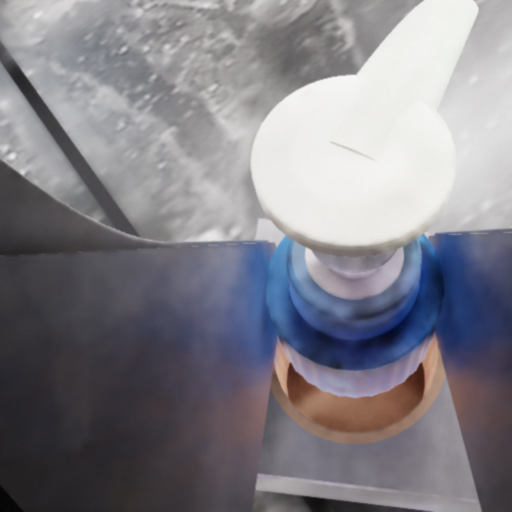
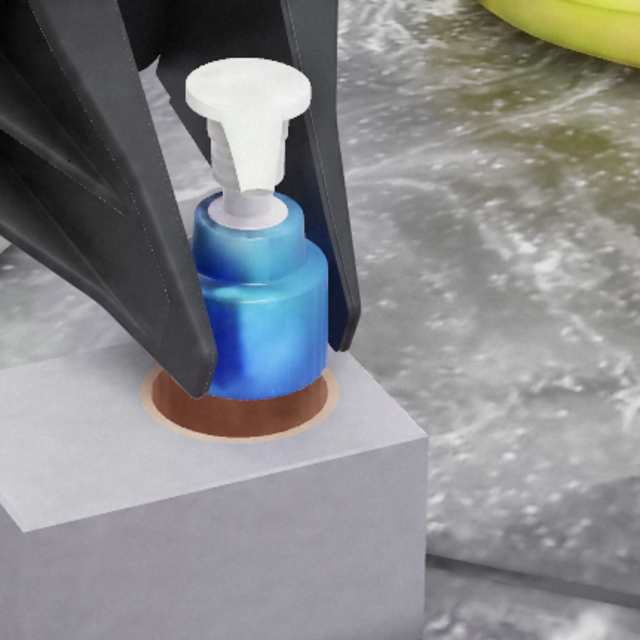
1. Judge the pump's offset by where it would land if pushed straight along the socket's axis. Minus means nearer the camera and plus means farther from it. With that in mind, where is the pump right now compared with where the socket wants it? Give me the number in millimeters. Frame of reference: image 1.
+3 mm

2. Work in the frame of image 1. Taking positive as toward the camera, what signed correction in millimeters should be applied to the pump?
+3 mm

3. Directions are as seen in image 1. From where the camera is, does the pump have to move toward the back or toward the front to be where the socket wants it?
front
